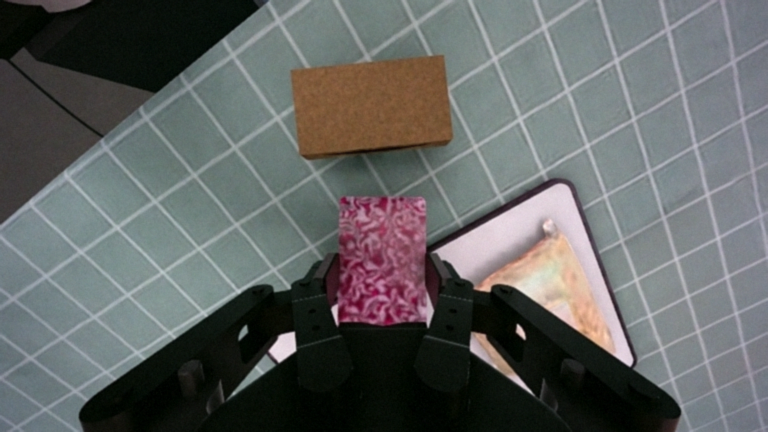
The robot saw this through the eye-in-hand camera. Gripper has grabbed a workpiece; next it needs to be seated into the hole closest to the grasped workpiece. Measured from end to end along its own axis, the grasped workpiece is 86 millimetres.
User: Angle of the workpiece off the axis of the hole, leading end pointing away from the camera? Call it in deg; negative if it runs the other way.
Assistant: 4
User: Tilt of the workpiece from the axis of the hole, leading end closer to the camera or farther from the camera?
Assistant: Farther
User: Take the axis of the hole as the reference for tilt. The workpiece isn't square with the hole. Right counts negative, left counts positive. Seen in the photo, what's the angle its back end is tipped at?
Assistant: 6°
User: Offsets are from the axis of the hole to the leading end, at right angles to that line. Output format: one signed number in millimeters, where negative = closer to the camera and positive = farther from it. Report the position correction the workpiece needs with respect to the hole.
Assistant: -21.4
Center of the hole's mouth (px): (377, 150)
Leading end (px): (382, 196)
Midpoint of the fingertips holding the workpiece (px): (382, 268)
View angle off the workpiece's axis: 81°
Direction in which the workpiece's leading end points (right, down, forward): [0.00, -1.00, 0.09]
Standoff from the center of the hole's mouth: 24.8 mm
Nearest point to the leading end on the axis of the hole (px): (382, 193)
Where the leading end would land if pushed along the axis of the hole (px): (378, 159)
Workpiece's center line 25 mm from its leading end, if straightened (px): (386, 234)
